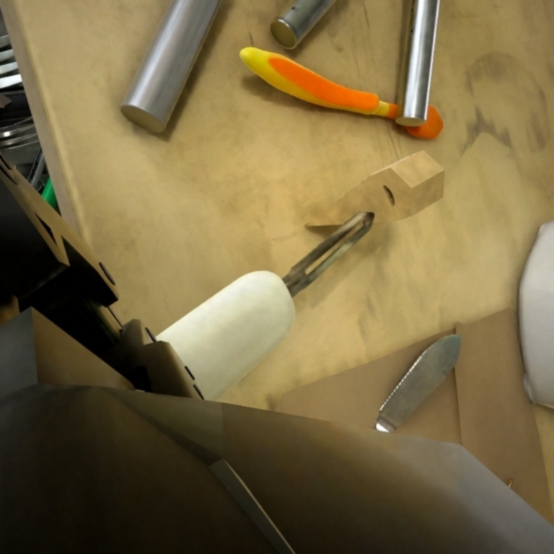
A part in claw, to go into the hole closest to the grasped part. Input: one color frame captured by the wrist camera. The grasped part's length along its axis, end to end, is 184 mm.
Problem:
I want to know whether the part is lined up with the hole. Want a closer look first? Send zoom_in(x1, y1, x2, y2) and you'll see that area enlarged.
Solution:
zoom_in(300, 140, 410, 250)
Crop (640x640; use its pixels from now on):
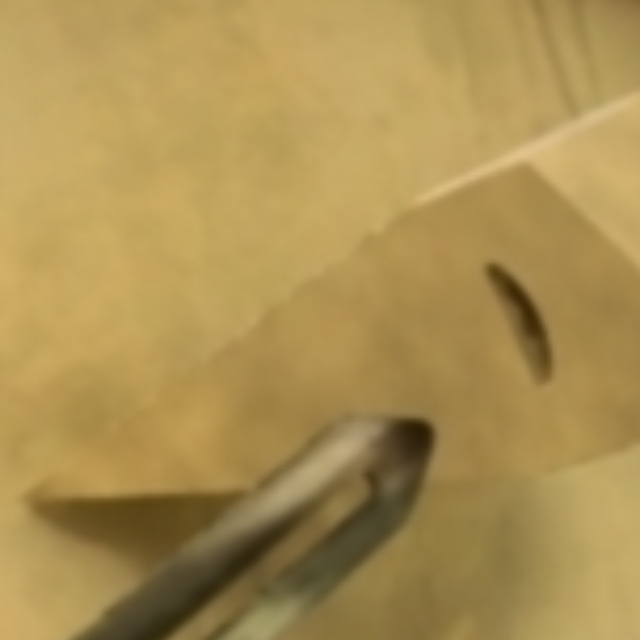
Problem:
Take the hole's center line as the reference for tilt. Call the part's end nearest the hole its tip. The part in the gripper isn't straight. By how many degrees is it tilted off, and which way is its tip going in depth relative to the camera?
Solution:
6°, tip away from the camera
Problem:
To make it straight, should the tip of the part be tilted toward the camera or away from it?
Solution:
The tip should be tilted 6° toward the camera.
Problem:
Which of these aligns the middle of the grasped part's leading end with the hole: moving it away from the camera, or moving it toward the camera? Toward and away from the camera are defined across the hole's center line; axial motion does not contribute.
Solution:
Toward
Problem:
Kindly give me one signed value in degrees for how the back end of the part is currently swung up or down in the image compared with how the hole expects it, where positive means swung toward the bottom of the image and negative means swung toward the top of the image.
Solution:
+6°
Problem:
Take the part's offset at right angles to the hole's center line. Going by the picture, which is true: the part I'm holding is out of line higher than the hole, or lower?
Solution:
lower
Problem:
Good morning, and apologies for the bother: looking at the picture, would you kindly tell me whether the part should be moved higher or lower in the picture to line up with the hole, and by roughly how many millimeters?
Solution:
Higher, by 3 mm
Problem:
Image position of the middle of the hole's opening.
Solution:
(525, 323)
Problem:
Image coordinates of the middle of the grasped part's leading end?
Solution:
(430, 428)
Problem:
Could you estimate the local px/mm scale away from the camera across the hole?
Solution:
9.6
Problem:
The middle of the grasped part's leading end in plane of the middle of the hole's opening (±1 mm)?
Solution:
No
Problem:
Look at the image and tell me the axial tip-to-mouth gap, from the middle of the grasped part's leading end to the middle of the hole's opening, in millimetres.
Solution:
7 mm
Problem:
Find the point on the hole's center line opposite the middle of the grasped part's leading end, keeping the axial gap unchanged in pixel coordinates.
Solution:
(467, 355)
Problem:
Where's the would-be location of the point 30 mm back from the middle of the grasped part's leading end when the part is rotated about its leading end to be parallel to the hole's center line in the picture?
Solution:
(161, 581)
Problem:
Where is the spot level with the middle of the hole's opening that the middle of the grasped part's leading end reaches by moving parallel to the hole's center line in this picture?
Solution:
(488, 396)
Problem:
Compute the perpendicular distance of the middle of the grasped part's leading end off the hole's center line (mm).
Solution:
8 mm
